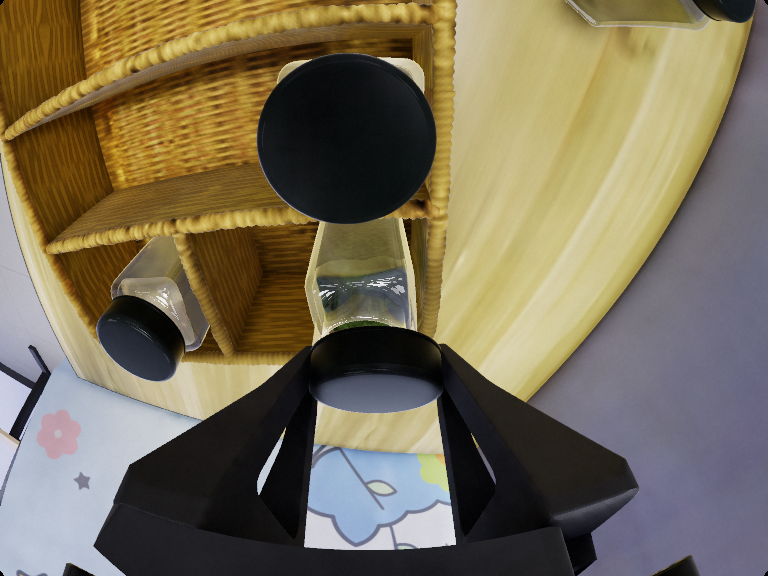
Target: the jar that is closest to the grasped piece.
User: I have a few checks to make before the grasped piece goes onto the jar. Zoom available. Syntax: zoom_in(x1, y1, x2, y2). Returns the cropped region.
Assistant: zoom_in(290, 180, 550, 440)
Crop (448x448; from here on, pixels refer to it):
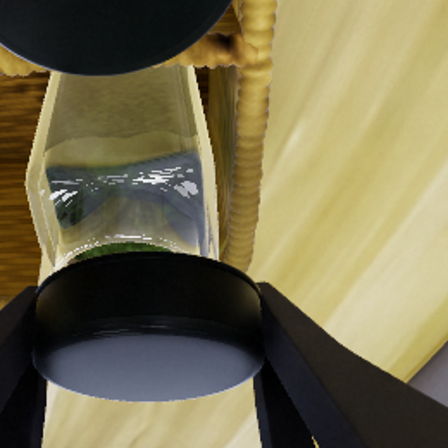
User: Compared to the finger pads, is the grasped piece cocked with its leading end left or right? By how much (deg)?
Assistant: 0 degrees
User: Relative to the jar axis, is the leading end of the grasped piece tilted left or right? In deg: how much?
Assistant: 1 degree right
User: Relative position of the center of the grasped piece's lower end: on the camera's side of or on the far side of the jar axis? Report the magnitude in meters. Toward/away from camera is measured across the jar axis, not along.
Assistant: 0.0050 m to the camera's side
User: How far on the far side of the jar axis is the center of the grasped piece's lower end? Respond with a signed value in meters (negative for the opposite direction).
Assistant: -0.0050
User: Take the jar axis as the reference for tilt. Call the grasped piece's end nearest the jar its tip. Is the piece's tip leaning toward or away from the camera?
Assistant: It's leaning toward the camera.
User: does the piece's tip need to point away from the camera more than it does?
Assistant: yes
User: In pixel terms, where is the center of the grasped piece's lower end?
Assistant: (148, 307)
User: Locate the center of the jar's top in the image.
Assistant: (127, 301)
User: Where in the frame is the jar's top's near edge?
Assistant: (125, 234)
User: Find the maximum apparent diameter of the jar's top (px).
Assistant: 181
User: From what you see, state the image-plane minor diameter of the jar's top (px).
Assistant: 118
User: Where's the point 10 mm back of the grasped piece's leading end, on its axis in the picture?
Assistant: (148, 355)
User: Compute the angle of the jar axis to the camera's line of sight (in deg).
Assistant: 50
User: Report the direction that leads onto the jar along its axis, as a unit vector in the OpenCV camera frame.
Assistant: [-0.04, -0.62, 0.79]
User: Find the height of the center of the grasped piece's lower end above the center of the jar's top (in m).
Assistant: 0.0059
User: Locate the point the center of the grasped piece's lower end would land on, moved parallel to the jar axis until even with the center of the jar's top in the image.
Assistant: (147, 284)
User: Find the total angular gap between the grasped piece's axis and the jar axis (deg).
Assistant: 15
